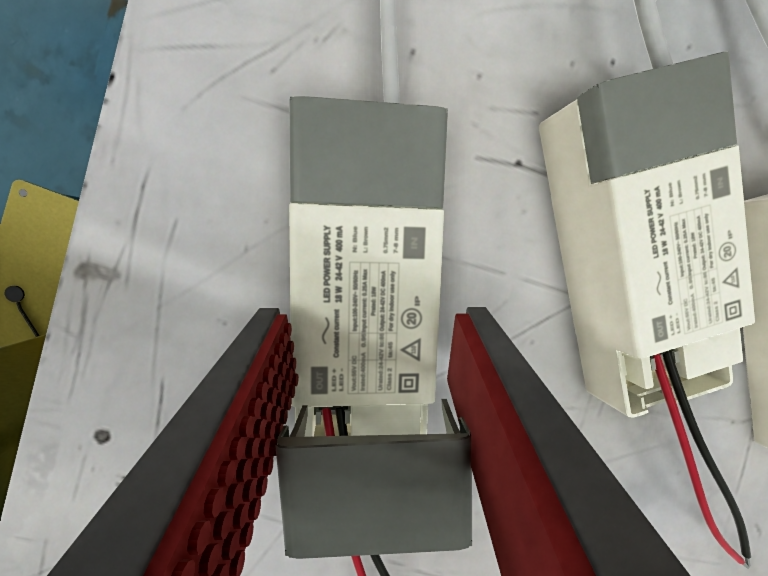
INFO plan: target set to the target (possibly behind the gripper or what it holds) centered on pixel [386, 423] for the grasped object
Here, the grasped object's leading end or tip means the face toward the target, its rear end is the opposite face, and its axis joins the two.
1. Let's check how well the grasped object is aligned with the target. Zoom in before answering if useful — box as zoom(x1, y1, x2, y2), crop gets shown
zoom(230, 320, 460, 550)
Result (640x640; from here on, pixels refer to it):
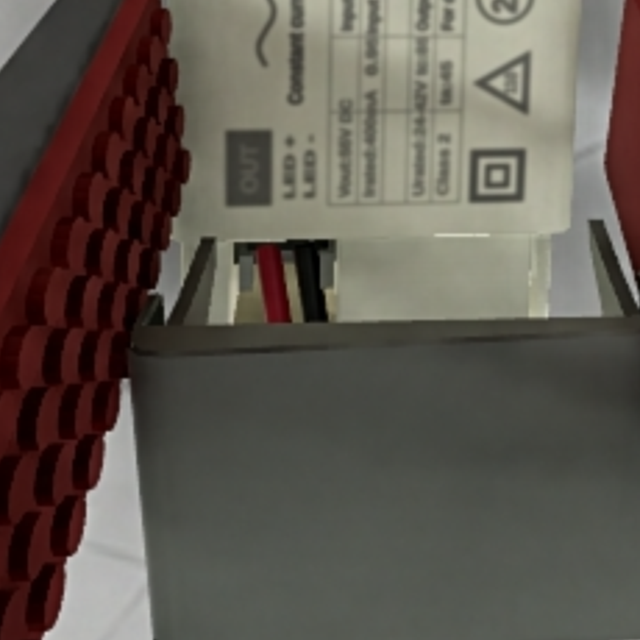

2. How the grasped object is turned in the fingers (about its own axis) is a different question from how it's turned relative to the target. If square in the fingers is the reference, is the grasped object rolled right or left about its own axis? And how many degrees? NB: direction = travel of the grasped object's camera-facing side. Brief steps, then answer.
Across its leading end, its midline runs from (210, 351) to (604, 332)
Square in the fingers, that would run from (209, 343) to (604, 340)
So it's rolled about 2° left
Answer: left, 2 deg

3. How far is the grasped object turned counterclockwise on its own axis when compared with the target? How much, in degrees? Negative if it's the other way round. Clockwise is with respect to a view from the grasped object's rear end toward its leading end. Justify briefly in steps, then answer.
Across its leading end, its midline runs from (210, 351) to (604, 332)
Matched to the target, that would run from (209, 341) to (604, 342)
So it's rolled about 3° counterclockwise
Answer: 3

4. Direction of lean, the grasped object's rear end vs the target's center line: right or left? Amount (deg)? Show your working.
Leading end at (407, 342)
10 mm back along its center line: (407, 417)
If it were straight, that would be at (418, 417)
The difference has a component of 11.3 px left
At about 12.69 px/mm, that's 11.3 / 12.69 = 0.9 mm
Its rear end leans asin(0.9 / 10) = 5° that way, so its leading end points right
Answer: left, 5 deg

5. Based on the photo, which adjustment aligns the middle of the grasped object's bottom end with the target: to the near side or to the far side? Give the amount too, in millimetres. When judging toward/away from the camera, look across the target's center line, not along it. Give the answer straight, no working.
far side, 1.2 mm

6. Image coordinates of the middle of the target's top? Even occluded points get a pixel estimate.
(435, 286)

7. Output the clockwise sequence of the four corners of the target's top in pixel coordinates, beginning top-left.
(337, 230), (534, 222), (530, 340), (336, 350)

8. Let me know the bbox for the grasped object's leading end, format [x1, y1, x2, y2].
[201, 218, 606, 462]

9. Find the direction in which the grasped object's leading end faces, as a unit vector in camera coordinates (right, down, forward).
[-0.02, -0.13, 0.99]

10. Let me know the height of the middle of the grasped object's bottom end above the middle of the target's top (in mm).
10.1 mm

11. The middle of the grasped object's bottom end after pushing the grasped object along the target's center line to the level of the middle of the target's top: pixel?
(399, 283)
